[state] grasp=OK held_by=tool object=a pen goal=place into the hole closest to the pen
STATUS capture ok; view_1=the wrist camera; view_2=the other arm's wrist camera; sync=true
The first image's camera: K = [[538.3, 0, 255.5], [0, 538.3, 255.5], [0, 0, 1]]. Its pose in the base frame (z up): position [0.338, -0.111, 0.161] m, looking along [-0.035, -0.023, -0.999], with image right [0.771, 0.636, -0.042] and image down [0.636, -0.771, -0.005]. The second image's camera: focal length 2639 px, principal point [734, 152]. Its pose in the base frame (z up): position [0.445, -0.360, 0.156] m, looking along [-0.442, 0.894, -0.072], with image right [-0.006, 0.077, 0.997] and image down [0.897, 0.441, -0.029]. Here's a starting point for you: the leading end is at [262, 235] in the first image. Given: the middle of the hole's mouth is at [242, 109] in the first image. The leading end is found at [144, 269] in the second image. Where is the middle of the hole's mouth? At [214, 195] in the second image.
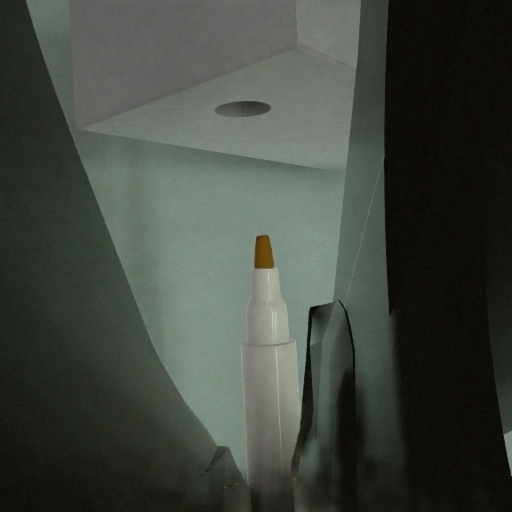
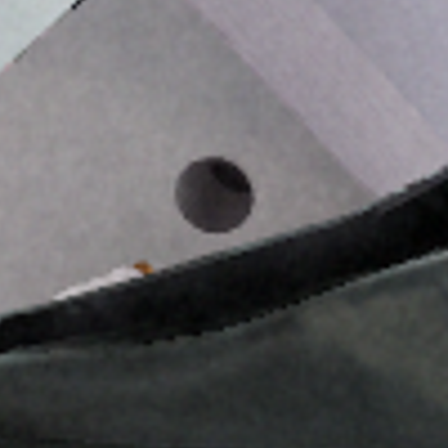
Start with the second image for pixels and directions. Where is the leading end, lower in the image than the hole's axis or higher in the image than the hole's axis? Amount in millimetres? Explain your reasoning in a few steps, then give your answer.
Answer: Leading end at [144, 269], hole at [214, 195]
Gap along the axis ≈ 19.8 mm
Pushed straight in, it lands at [192, 212]
Its miss has a component of 17.5 px down in the image
Scale that way ≈ 8.49 px/mm
Offset = 17.5 / 8.49 = 2.1 mm
So: Lower, 2.1 mm
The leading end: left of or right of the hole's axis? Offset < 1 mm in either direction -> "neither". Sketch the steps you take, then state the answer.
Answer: Leading end at [144, 269], hole at [214, 195]
Gap along the axis ≈ 19.8 mm
Pushed straight in, it lands at [192, 212]
Its miss has a component of 22.9 px left
Scale that way ≈ 8.77 px/mm
Offset = 22.9 / 8.77 = 2.6 mm
So: Left
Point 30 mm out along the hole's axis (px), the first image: [253, 300]
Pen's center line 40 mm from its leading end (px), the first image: [275, 480]
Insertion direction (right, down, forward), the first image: [-0.05, -1.00, 0.01]
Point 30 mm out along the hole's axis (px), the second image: [140, 284]
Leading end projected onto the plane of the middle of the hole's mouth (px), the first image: [255, 113]
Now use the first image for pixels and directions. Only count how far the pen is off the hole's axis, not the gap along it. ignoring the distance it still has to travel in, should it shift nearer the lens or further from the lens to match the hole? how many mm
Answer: nearer the lens, 2.6 mm
